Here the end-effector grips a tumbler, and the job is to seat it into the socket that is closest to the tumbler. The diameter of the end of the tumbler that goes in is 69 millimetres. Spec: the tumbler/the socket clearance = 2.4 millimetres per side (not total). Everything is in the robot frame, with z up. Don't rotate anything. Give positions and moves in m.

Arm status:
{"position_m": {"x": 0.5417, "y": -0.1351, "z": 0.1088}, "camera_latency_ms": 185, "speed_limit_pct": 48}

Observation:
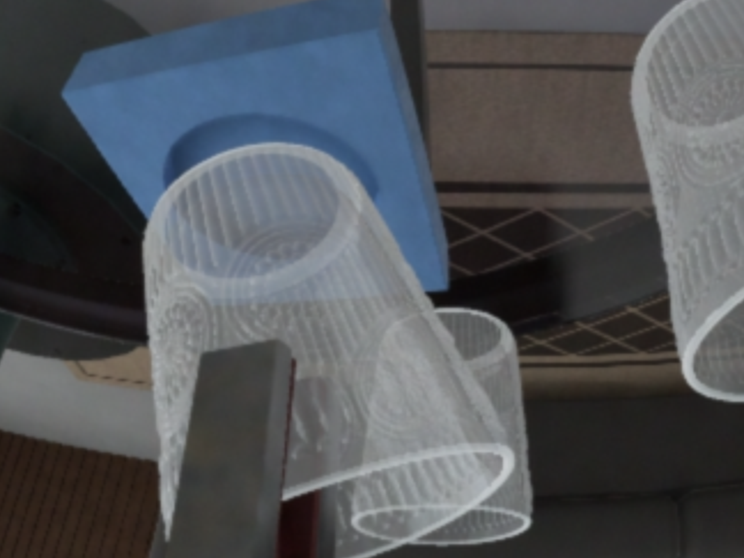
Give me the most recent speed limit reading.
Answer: 48%
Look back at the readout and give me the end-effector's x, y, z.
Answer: {"x": 0.5417, "y": -0.1351, "z": 0.1088}
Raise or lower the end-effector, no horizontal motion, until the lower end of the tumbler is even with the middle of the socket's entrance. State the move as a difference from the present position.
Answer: {"x": 0.0000, "y": 0.0000, "z": -0.0205}
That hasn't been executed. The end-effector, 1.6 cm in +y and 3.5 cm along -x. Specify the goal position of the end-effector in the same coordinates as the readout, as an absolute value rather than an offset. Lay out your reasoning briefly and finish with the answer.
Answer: Now at {"x": 0.5417, "y": -0.1351, "z": 0.1088}
Move by {"x": -0.0350, "y": 0.0160, "z": 0.0000}
x: 0.5417 - 0.0350 = 0.5067
y: -0.1351 + 0.0160 = -0.1191
z: 0.1088 + 0.0000 = 0.1088
Answer: {"x": 0.5067, "y": -0.1191, "z": 0.1088}
